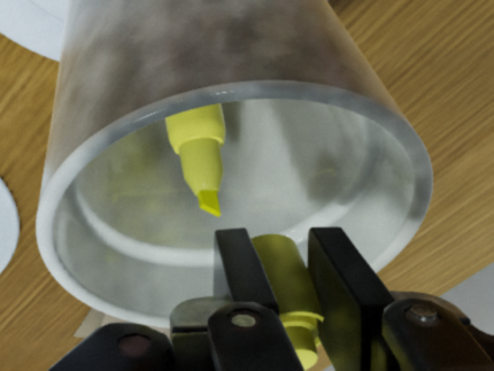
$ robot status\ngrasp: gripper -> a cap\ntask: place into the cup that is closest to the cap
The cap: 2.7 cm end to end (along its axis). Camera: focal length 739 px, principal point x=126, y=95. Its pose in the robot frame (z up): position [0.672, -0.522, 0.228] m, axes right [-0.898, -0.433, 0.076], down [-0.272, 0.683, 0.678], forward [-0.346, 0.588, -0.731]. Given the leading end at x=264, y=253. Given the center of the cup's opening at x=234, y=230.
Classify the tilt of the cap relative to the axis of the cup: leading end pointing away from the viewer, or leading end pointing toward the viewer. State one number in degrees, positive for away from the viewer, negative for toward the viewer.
1
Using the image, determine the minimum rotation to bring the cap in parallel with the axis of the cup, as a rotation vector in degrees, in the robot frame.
[-2, 0, 0]
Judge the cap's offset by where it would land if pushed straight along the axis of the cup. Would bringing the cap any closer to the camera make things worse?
No
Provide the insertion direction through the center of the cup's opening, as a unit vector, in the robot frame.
[0.00, 0.00, -1.00]
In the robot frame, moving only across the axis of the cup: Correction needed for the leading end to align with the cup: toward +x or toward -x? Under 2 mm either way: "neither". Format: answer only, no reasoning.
+x
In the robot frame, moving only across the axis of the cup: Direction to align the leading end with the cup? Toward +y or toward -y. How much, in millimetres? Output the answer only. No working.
-y, 3 mm
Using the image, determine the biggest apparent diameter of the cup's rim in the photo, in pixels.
366 px
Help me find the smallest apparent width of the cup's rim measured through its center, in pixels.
216 px
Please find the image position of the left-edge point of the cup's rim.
x=61, y=267
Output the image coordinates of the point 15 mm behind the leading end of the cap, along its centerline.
x=280, y=310
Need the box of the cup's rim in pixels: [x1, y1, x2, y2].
[52, 99, 415, 325]
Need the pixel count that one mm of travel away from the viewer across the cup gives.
2.6
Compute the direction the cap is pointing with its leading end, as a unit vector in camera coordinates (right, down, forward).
[-0.09, -0.66, 0.75]
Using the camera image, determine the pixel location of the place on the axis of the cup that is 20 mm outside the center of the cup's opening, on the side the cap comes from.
x=251, y=308
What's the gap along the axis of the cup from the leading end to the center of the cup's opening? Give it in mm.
2 mm
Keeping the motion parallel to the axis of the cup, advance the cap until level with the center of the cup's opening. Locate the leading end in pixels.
x=262, y=245
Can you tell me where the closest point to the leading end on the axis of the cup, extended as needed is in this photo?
x=236, y=238
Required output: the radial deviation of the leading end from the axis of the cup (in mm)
10 mm
